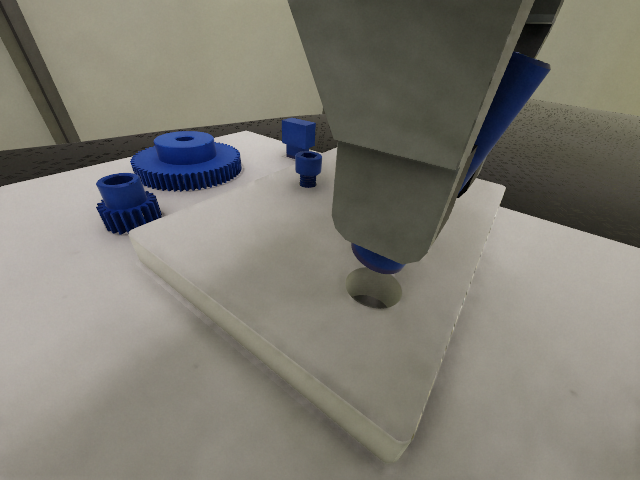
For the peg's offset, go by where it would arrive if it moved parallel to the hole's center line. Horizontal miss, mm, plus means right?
-1 mm
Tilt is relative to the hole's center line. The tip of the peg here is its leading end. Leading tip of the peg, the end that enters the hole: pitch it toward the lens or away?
Toward the lens
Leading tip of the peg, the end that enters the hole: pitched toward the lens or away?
Away
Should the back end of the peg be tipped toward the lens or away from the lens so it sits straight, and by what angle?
Away from the lens, 4°
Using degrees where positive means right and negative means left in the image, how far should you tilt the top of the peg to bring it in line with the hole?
-13°
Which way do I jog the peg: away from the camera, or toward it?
toward
